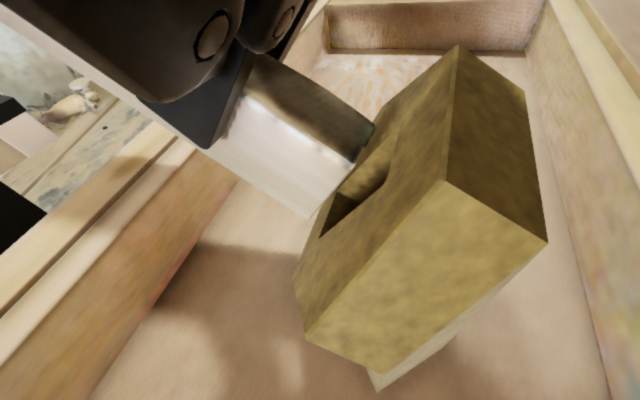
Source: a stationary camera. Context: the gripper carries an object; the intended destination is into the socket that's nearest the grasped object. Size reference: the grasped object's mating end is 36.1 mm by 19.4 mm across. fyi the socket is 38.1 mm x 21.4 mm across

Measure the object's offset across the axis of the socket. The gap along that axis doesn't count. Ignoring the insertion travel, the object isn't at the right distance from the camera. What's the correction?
Bring it closer to the camera.
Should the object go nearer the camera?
Yes
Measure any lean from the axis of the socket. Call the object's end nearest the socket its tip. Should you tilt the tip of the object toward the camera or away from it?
away
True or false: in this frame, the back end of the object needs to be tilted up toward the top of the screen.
False
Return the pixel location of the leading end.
(340, 176)
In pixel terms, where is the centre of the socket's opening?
(354, 187)
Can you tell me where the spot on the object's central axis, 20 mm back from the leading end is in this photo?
(285, 140)
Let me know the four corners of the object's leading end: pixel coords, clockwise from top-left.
(381, 119), (354, 168), (308, 221), (331, 181)
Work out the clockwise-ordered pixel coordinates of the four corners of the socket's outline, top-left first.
(401, 121), (385, 183), (318, 239), (337, 190)
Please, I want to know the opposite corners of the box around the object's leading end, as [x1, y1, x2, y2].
[308, 119, 381, 221]
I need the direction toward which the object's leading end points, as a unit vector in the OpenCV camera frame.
[0.84, 0.55, 0.07]
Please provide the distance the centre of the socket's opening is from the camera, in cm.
8.0 cm
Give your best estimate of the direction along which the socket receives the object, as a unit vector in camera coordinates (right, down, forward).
[0.87, 0.47, 0.15]
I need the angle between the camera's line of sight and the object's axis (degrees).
85
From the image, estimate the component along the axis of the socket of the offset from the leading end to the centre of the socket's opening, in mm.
4.4
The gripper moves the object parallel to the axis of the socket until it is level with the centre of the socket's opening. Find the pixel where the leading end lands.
(352, 183)
